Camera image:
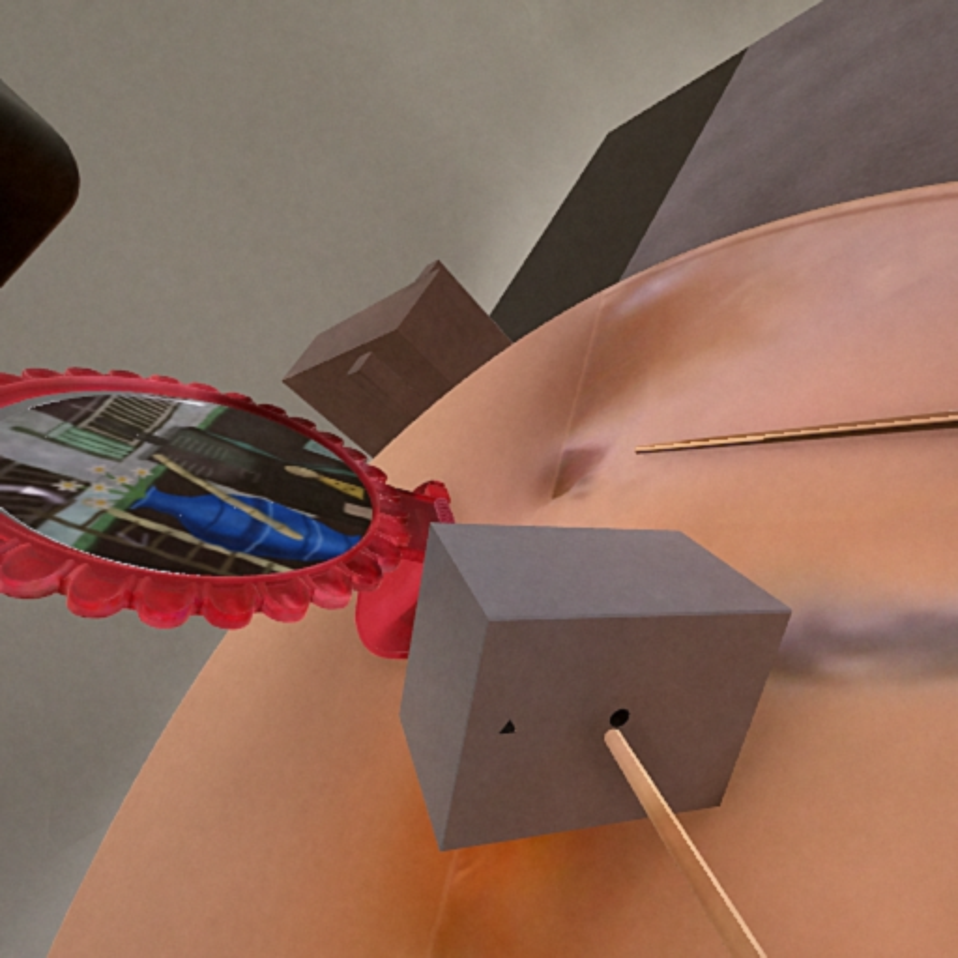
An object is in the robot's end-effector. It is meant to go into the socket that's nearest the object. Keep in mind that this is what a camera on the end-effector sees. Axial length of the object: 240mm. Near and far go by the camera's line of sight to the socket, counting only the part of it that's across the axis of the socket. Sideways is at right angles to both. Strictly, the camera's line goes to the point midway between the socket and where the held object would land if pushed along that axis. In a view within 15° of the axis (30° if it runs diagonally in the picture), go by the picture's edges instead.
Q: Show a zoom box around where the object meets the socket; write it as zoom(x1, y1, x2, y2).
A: zoom(520, 680, 710, 870)
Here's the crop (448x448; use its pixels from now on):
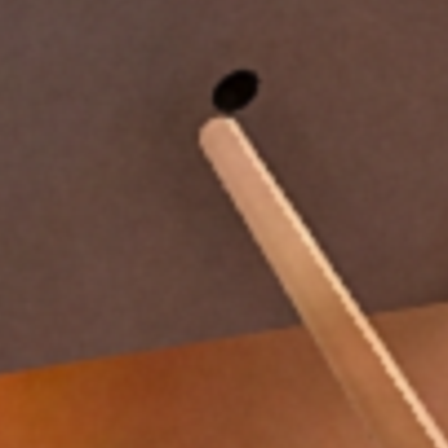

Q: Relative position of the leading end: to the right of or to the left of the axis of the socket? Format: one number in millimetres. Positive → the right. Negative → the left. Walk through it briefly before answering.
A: Leading end at (219, 136), socket at (236, 91)
Gap along the axis ≈ 4.4 mm
Pushed straight in, it lands at (196, 103)
Its miss has a component of 39.5 px to the left
Scale that way ≈ 10.51 px/mm
Offset = 39.5 / 10.51 = 3.8 mm
So: -3.8

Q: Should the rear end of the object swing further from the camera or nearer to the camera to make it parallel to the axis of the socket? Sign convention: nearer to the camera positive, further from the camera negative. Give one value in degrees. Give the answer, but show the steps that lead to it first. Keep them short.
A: If it were straight, the object would be seen about 52° from end-on
It's seen about 40° from end-on
Its rear end leans 52 - 40 = 12° nearer to the camera, so its leading end points further from the camera
So: -12

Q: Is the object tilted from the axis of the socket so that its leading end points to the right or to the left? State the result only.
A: right
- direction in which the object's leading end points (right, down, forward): [-0.17, -0.21, 0.96]
